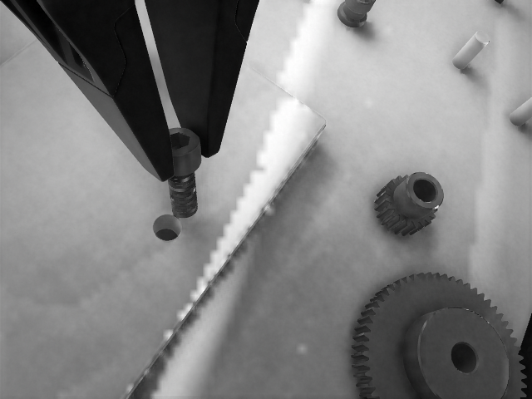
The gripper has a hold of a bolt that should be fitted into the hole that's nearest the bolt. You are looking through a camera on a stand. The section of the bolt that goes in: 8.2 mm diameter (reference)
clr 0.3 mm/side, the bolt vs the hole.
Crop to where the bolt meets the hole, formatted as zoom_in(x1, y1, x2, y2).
zoom_in(110, 130, 270, 290)
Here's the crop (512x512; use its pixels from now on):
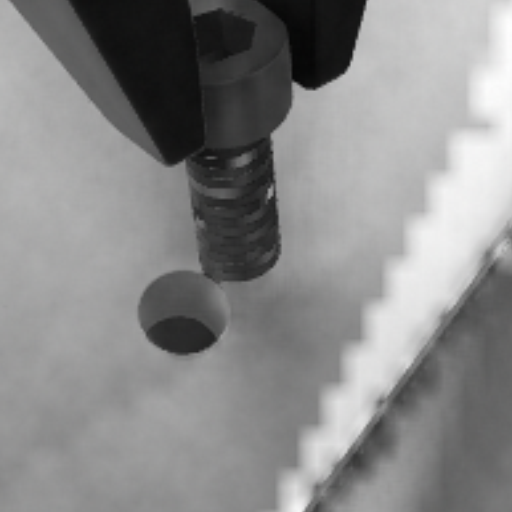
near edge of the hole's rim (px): (177, 353)
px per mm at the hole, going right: 9.8
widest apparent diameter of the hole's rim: 89 px
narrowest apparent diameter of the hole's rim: 81 px
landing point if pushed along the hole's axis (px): (236, 277)
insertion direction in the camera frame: [-0.23, 0.39, 0.89]
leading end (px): (240, 254)

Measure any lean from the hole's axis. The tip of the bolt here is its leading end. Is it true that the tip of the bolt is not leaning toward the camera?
No
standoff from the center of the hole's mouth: 6.3 mm
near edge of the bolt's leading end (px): (233, 285)
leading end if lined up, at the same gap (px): (186, 290)
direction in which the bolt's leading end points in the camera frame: [-0.04, 0.70, 0.71]

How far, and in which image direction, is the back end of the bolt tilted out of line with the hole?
11° to the left

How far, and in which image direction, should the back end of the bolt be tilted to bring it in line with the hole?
11° to the right

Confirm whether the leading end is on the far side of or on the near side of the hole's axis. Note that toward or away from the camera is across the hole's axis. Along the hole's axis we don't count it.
far side

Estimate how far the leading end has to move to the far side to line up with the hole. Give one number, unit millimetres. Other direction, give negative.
-4.7
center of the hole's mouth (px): (184, 312)

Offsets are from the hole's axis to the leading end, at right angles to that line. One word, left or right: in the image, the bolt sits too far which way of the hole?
right

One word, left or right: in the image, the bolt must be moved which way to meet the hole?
left
